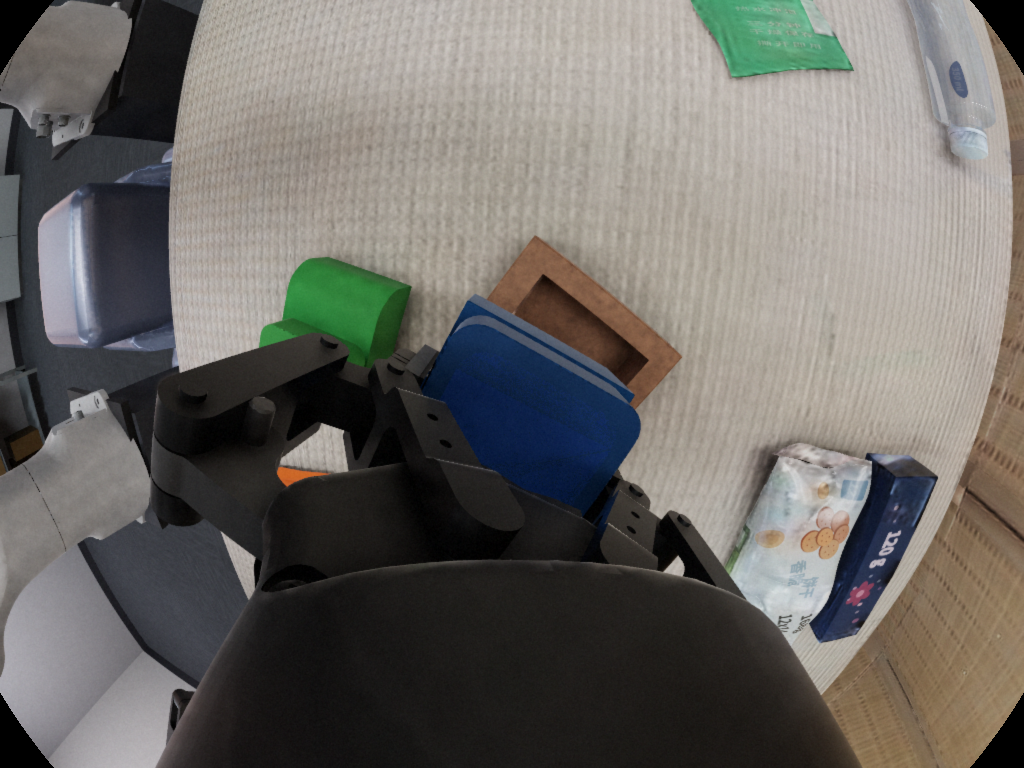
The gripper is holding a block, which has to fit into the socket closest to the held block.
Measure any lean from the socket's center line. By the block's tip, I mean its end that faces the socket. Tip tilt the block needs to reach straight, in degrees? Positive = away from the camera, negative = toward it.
-5°
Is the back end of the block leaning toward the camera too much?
Yes
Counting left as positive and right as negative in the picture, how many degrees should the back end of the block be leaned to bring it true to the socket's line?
9°
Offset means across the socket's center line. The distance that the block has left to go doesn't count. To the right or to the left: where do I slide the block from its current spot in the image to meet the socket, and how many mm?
To the right, 16.5 mm
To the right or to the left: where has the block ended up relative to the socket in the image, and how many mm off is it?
To the left, 16.5 mm
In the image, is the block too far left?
Yes
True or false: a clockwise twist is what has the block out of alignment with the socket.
False
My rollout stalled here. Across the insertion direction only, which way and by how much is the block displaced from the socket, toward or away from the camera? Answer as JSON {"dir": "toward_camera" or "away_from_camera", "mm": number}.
{"dir": "away_from_camera", "mm": 9.6}
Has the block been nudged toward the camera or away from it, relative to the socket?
Away from it
